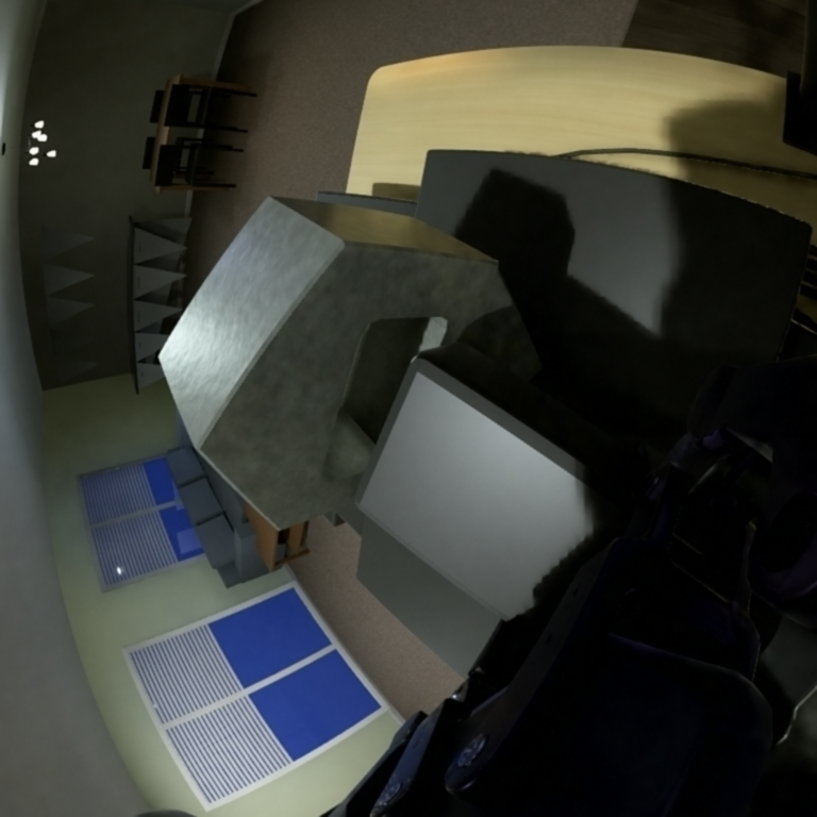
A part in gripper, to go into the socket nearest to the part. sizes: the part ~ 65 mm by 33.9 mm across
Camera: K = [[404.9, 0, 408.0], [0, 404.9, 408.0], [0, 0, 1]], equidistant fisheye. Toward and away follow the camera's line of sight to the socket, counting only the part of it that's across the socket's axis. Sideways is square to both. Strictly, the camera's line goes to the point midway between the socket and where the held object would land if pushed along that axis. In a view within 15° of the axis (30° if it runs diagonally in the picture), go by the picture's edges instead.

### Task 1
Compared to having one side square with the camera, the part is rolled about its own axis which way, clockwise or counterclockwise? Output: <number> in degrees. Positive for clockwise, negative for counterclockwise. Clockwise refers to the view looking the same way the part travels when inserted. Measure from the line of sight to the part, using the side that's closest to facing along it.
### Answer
-33
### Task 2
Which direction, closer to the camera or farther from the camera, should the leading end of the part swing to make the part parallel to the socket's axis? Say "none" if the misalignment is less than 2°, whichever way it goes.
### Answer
farther
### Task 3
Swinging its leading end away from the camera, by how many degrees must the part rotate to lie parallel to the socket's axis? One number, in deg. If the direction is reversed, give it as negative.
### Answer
+10
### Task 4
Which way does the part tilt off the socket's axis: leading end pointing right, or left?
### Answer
left
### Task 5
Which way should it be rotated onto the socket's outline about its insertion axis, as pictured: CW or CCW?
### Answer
CCW
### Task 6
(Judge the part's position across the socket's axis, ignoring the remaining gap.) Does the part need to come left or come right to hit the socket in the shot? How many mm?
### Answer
Left, 1.3 mm
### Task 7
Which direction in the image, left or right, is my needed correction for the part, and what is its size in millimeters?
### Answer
Left, 1.3 mm
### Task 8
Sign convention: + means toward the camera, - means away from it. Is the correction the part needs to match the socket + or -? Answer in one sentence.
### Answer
The correction is +.
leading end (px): (401, 421)
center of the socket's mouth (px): (380, 406)
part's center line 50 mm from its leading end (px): (520, 506)
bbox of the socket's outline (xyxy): [317, 316, 451, 487]
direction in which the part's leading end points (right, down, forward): [-0.77, -0.54, 0.33]
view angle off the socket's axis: 57°
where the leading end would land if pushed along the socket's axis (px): (393, 413)
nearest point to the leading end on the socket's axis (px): (388, 414)
